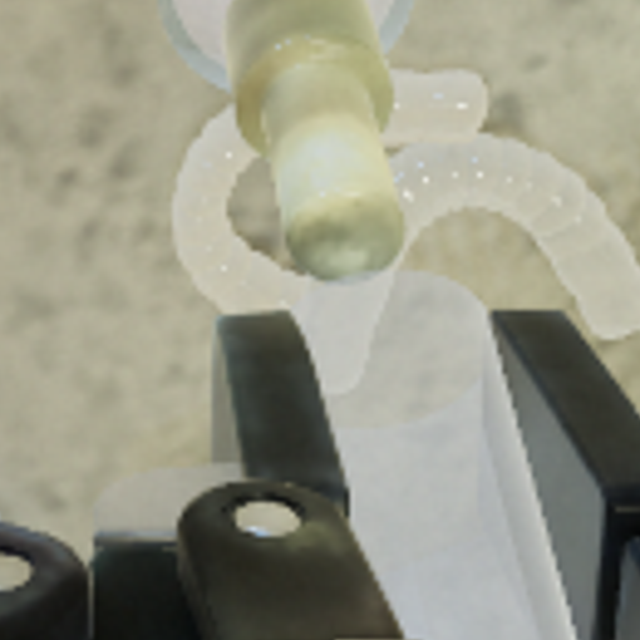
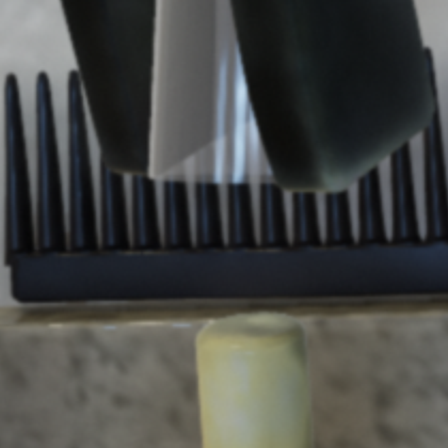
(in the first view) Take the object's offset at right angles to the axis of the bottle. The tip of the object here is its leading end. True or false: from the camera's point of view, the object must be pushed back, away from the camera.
False
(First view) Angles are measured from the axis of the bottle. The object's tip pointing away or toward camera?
toward
